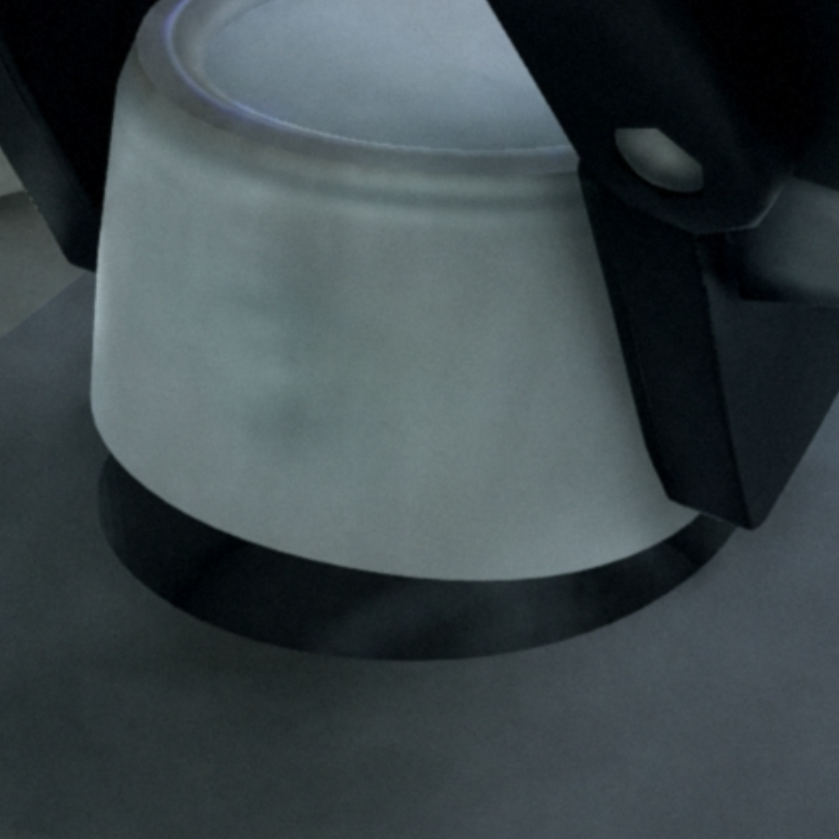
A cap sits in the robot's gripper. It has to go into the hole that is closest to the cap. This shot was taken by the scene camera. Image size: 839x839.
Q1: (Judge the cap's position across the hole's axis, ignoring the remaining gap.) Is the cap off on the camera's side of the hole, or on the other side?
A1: the other side
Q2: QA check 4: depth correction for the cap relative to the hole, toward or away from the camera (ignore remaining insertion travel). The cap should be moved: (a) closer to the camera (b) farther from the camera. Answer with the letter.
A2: a
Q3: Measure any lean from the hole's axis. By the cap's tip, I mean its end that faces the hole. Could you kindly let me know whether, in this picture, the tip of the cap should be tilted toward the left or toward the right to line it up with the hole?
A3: The tip should be tilted toward the right.
